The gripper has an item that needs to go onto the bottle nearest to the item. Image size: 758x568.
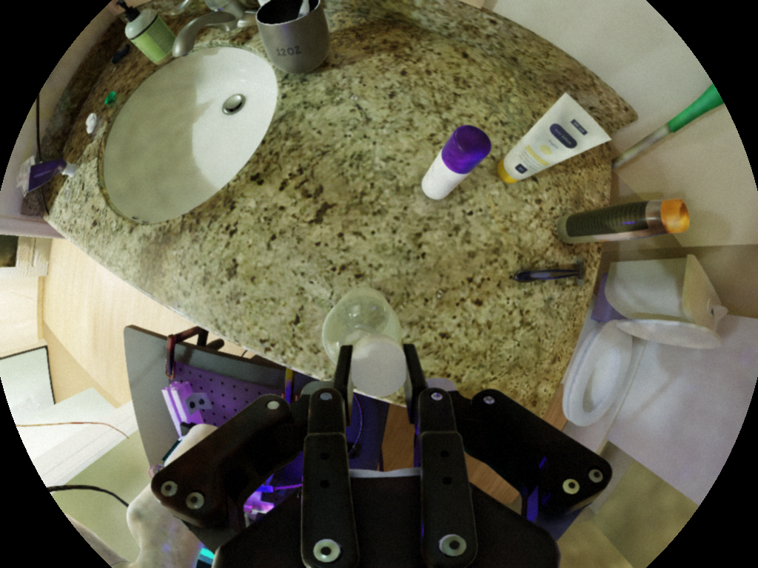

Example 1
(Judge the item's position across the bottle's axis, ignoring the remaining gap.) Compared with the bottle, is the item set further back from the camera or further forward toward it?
Further forward
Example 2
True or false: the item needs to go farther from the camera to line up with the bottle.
True
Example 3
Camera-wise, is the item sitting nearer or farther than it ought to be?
nearer
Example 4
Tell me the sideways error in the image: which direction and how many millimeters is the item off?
Right, 9 mm
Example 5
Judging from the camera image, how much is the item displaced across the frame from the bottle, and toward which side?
9 mm toward the right
